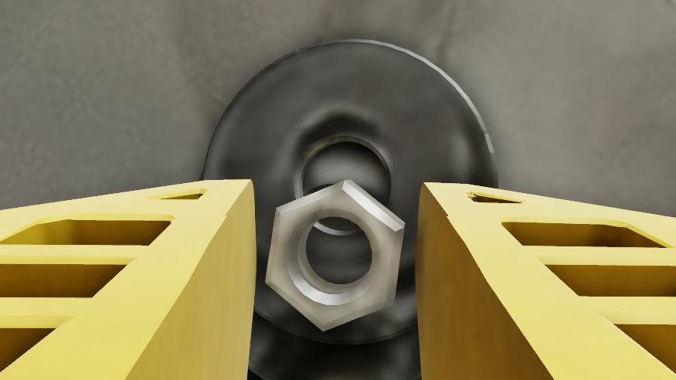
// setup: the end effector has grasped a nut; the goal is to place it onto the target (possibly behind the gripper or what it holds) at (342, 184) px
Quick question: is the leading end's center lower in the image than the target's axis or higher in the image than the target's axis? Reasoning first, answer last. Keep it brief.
Leading end at (340, 248), target at (342, 184)
Gap along the axis ≈ 9.0 mm
Pushed straight on, it lands at (354, 247)
Its miss has a component of 62.3 px down in the image
Scale that way ≈ 7.18 px/mm
Offset = 62.3 / 7.18 = 8.7 mm
Answer: lower

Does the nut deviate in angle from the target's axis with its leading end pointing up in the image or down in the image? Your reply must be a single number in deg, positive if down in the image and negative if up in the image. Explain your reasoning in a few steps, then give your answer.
Leading end at (340, 248)
10 mm back along its center line: (330, 259)
If it were straight, that would be at (321, 250)
The difference has a component of 9.2 px down in the image
At about 9.14 px/mm, that's 9.2 / 9.14 = 1.0 mm
Its back end leans asin(1.0 / 10) = 6° that way, so its leading end points up in the image
Answer: -6
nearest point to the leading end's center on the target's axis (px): (327, 179)
